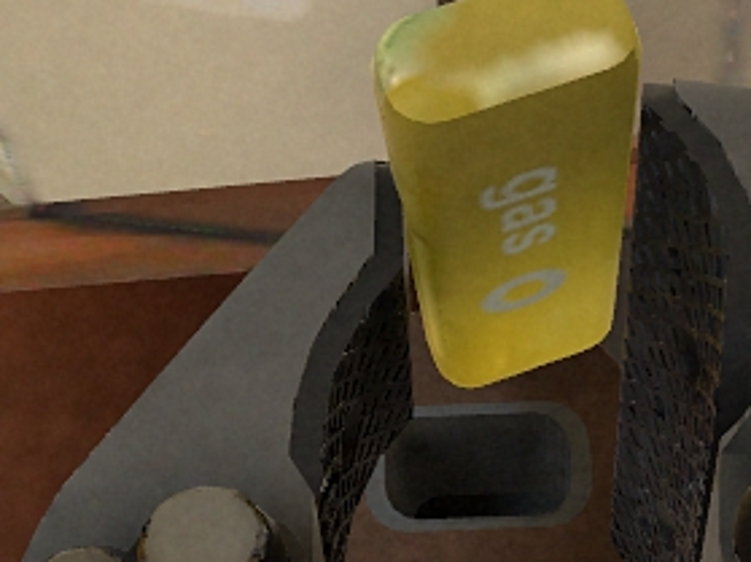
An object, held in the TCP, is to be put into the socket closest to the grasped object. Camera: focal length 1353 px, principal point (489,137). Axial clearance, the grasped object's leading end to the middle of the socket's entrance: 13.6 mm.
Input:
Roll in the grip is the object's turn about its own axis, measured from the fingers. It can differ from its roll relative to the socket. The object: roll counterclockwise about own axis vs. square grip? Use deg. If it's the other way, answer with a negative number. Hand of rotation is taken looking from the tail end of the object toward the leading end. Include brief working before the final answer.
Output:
Across its leading end, its midline runs from (436,360) to (601,303)
Square in the fingers, that would run from (432,330) to (607,332)
So it's rolled about 21° counterclockwise
Answer: 21
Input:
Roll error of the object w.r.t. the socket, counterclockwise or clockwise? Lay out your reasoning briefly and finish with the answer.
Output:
Across its leading end, its midline runs from (436,360) to (601,303)
Matched to the socket, that would run from (432,334) to (607,328)
So it's rolled about 18° counterclockwise
Answer: Counterclockwise
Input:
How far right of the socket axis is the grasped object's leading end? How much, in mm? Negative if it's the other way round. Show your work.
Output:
Leading end at (519,331), socket at (477,464)
Gap along the axis ≈ 13.6 mm
Pushed straight in, it lands at (522,371)
Its miss has a component of 54.9 px right
Scale that way ≈ 8.12 px/mm
Offset = 54.9 / 8.12 = 6.8 mm
Answer: 6.8
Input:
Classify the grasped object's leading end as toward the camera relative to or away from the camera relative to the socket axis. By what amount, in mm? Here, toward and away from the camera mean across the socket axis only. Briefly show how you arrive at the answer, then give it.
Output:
Leading end at (519,331), socket at (477,464)
Gap along the axis ≈ 13.6 mm
Pushed straight in, it lands at (522,371)
Its miss has a component of 87.6 px away from the camera
Scale that way ≈ 7.87 px/mm
Offset = 87.6 / 7.87 = 11.1 mm
Answer: Away, 11.1 mm
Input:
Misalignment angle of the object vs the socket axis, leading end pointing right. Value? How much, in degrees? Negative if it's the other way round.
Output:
0
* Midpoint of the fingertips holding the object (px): (519,184)
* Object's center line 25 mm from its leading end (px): (515,238)
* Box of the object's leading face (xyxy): [432, 274, 607, 391]
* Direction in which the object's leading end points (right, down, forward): [0.04, 0.50, 0.87]
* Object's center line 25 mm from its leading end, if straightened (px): (514,239)
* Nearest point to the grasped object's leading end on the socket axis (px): (471,430)
